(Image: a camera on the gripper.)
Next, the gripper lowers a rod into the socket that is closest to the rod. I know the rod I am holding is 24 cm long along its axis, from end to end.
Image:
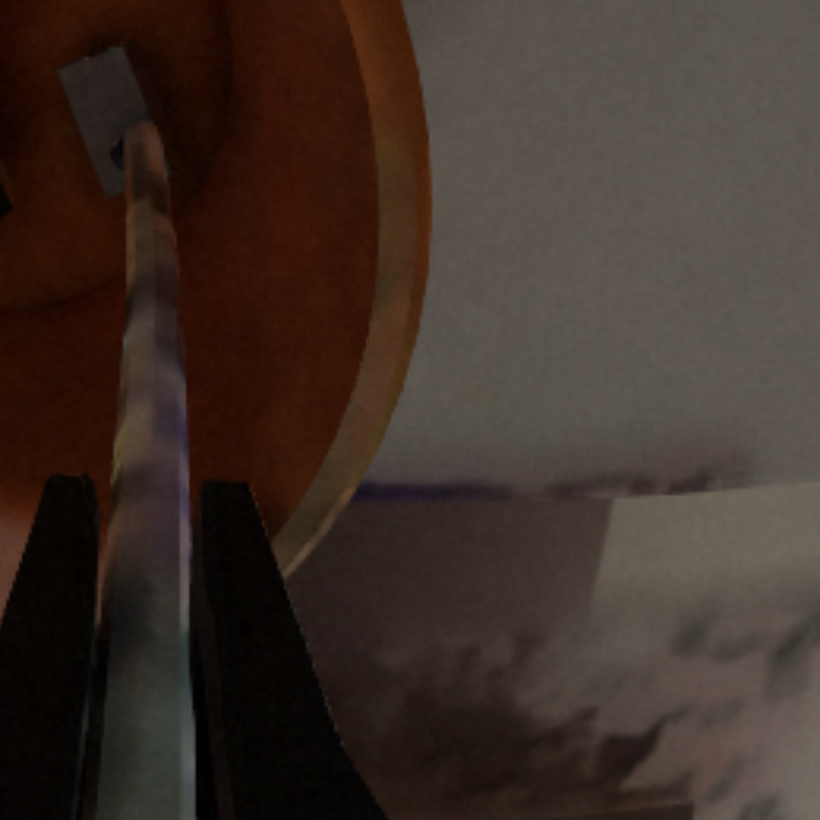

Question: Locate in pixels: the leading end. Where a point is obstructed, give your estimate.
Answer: (142, 138)
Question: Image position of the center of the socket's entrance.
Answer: (129, 153)
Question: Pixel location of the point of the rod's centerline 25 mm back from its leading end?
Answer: (142, 166)
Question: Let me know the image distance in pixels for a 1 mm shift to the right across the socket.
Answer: 3.5
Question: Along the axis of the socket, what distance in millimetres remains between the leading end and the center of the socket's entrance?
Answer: Hard to tell from nearly end-on: about 0 to 18 mm. A side view would settle it.
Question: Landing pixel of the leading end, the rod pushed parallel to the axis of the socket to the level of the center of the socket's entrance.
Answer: (144, 136)
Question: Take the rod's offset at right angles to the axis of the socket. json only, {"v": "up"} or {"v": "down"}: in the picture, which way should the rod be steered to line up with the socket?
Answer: {"v": "down"}
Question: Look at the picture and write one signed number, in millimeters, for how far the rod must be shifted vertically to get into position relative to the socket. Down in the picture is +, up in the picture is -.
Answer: +5 mm
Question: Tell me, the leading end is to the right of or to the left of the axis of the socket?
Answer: Right
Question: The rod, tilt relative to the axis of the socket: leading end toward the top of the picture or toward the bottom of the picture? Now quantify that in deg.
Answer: Up, 7 degrees
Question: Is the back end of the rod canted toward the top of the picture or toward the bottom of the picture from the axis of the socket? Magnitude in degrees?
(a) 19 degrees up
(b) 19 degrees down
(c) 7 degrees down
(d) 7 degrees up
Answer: c
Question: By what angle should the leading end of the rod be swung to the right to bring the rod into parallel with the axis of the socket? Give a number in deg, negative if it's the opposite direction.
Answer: 7
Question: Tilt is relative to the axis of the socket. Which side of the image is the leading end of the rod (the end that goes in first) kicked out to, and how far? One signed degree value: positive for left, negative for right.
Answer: 7°
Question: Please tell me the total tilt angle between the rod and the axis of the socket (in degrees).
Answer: 10 degrees
